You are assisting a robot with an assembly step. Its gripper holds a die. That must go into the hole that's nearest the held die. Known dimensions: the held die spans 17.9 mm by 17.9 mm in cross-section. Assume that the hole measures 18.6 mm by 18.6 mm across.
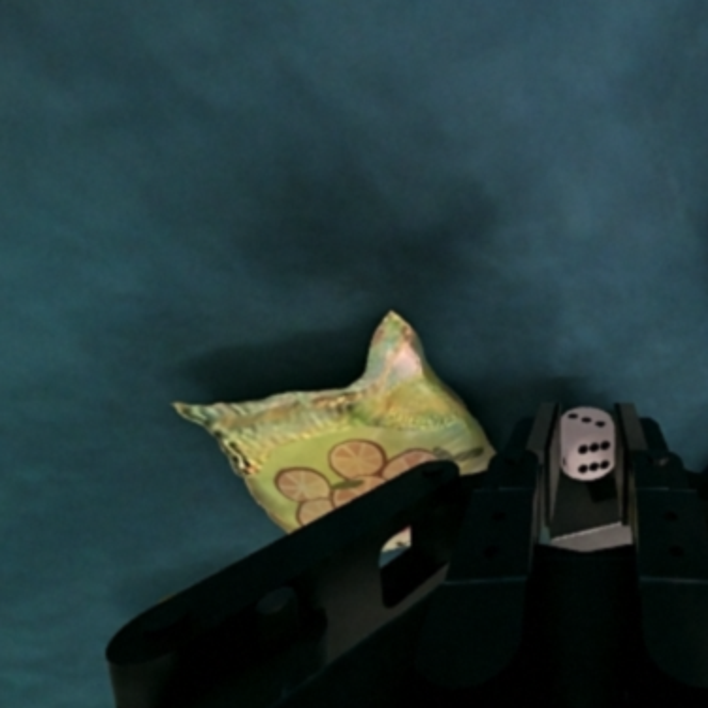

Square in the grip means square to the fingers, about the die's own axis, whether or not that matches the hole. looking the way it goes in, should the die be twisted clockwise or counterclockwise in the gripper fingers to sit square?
clockwise

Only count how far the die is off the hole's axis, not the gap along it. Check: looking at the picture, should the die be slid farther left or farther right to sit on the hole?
Farther right

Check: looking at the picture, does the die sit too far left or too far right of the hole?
Too far left

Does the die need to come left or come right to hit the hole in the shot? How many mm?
Right, 9 mm

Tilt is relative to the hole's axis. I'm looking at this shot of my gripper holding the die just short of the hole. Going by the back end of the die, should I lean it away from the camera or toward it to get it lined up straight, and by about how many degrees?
Toward the camera, 8.7°

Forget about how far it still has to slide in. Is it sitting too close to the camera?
Yes
